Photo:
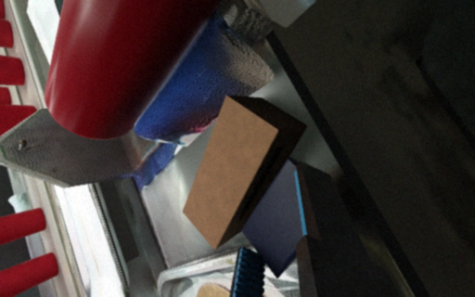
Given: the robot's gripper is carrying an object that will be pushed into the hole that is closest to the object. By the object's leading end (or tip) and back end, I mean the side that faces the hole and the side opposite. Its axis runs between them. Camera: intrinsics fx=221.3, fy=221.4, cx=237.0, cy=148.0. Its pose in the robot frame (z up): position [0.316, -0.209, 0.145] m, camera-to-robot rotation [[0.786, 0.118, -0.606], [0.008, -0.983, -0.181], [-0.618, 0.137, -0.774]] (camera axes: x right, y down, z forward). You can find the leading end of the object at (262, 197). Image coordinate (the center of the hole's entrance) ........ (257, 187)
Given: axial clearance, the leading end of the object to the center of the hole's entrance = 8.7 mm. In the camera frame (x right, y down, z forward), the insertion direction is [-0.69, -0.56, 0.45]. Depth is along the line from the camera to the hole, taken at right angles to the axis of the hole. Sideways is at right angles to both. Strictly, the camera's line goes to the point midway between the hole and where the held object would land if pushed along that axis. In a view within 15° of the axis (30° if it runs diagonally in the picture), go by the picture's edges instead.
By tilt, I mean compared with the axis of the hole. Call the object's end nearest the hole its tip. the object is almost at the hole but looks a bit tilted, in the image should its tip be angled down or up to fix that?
its tip should be angled down.
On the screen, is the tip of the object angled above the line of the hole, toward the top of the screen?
Yes
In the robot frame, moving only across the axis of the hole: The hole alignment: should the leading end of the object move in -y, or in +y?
-y
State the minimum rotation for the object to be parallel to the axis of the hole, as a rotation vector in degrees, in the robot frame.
[4, 7, 3]
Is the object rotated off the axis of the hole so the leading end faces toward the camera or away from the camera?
Away
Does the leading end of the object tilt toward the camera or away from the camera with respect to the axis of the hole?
Away
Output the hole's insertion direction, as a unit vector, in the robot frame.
[-0.89, 0.46, 0.00]
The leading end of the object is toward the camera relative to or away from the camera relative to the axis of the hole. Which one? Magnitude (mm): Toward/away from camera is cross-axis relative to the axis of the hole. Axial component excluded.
Unclear from this view: somewhere between 13.0 mm toward and 3.0 mm toward. I'd look again from closer, or from another side.
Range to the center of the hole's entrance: 15.0 cm
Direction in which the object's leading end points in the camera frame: [-0.59, -0.61, 0.53]
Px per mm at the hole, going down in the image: 1.5
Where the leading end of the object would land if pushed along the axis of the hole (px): (252, 188)
